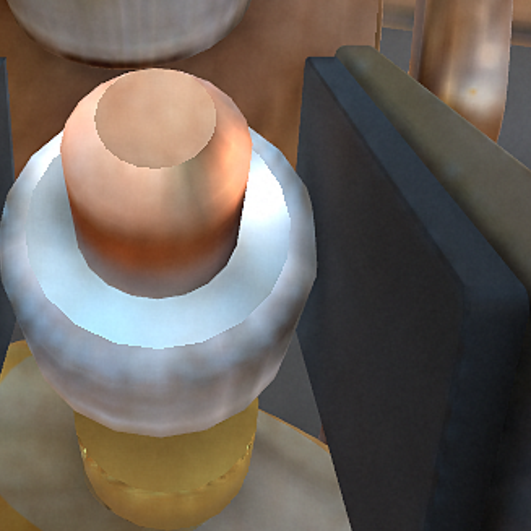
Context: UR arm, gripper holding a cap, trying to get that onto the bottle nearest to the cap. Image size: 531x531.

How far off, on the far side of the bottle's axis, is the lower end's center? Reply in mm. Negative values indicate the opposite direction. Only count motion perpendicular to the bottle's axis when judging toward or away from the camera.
+2
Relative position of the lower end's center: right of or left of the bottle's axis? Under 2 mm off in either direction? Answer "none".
none
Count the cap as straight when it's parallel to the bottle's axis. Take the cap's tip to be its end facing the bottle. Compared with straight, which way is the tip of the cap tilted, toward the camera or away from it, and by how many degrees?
Away from the camera, 9°
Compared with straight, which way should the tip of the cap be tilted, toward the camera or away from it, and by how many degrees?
Toward the camera, 9°
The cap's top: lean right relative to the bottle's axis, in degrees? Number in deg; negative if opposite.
0
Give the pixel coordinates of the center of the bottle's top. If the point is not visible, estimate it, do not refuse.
(165,402)
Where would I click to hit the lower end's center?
(157,303)
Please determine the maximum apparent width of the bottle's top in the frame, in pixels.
186
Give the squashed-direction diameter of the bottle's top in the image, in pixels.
169
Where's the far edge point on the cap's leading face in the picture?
(154,186)
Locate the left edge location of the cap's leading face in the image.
(22,306)
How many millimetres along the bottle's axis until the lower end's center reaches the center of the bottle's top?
23 mm
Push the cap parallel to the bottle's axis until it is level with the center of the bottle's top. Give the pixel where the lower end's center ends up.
(160,390)
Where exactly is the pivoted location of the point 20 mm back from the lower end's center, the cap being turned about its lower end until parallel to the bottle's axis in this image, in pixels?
(154,191)
